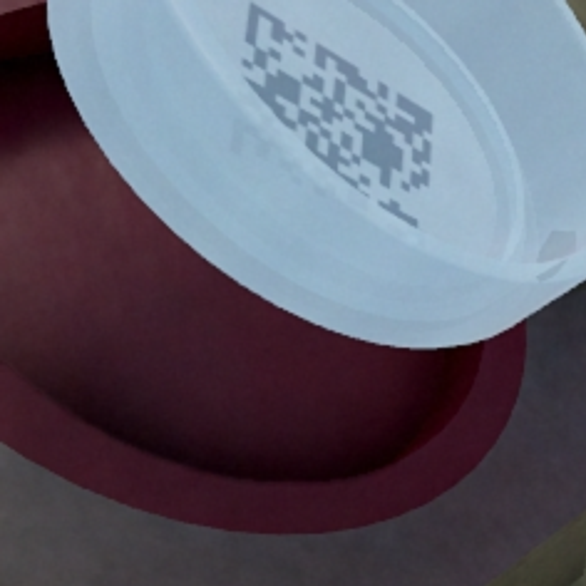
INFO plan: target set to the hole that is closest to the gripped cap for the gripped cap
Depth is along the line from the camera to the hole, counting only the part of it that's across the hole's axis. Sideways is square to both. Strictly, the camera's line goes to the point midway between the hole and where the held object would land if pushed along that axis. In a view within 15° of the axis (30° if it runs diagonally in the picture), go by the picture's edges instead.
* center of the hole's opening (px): (250, 249)
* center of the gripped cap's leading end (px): (335, 139)
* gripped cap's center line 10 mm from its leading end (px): (414, 65)
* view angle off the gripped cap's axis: 46°
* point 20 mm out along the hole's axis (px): (367, 131)
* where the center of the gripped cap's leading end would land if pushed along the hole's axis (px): (275, 202)

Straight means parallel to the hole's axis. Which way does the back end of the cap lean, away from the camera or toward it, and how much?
Away from the camera, 8 degrees.

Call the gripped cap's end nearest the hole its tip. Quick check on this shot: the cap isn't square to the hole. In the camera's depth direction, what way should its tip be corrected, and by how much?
Away from the camera, 8°

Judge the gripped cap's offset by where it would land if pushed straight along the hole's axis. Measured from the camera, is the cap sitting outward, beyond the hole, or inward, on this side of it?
Outward
